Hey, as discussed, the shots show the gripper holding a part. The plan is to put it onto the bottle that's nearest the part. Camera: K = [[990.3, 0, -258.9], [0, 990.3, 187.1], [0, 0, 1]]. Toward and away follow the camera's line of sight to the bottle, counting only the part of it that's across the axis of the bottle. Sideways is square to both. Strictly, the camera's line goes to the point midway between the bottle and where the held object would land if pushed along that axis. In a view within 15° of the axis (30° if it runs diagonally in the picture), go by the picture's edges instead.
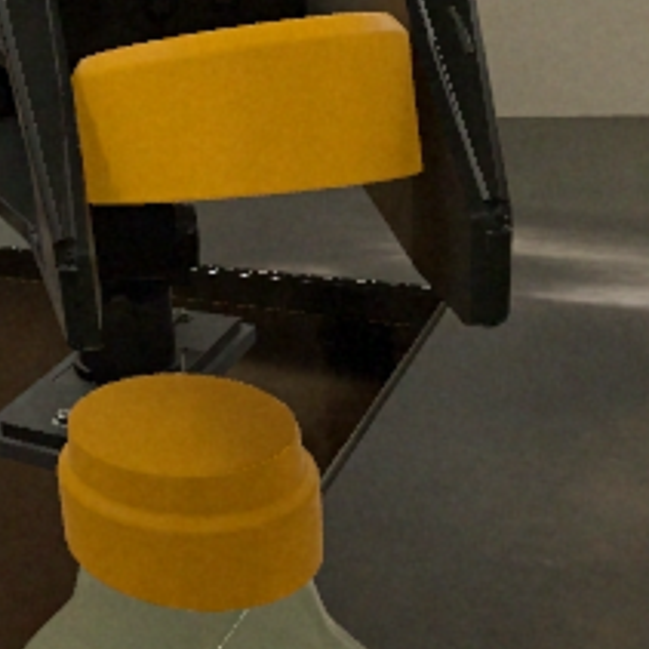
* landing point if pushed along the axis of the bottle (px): [261, 459]

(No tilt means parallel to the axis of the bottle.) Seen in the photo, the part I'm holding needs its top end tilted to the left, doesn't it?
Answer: No

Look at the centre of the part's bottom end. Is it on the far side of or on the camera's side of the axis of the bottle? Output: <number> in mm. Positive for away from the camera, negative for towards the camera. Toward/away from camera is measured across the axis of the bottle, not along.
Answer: -9.4
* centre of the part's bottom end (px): [241, 186]

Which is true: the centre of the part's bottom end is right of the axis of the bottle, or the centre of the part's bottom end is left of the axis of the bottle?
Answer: right

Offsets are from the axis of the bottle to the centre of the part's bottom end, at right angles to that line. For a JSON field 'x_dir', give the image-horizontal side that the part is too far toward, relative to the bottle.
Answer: right
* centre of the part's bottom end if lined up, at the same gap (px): [154, 170]
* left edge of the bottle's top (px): [66, 416]

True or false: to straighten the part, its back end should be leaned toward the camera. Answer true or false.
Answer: true

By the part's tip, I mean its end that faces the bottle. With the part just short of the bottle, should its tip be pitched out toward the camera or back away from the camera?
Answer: Back away from the camera
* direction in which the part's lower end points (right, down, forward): [0.12, 0.99, 0.01]
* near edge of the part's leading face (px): [248, 196]
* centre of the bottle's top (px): [177, 418]
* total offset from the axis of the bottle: 13.0 mm
